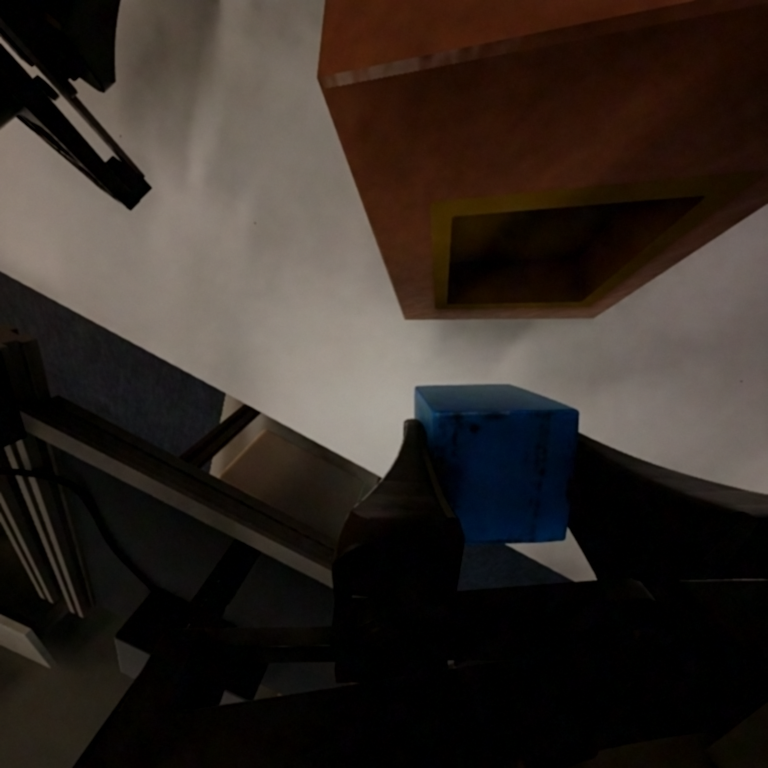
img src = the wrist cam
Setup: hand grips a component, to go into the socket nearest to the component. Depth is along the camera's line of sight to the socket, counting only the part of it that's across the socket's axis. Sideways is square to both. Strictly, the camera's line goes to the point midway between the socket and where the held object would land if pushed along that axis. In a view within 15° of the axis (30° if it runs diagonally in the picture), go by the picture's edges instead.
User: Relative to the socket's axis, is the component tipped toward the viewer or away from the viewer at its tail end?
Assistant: Away

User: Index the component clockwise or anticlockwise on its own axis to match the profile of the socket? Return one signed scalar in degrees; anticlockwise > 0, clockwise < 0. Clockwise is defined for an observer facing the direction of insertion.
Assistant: 13

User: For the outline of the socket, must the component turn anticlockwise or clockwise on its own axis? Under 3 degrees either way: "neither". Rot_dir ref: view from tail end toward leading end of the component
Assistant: Anticlockwise

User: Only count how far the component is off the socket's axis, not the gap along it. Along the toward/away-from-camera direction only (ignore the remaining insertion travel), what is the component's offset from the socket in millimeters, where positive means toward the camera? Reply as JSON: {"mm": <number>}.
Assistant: {"mm": -25.5}

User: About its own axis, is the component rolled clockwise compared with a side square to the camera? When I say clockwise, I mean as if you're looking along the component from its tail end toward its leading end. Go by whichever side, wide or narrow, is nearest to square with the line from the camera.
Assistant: Yes

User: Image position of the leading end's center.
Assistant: (480, 394)

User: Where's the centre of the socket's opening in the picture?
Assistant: (531, 269)

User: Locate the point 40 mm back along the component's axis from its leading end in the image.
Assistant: (476, 482)

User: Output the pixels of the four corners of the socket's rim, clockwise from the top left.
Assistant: (452, 216), (708, 195), (581, 301), (447, 304)

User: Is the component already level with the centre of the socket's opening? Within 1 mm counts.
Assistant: No

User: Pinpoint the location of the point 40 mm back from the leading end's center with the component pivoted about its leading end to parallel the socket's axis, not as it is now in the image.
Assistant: (478, 493)
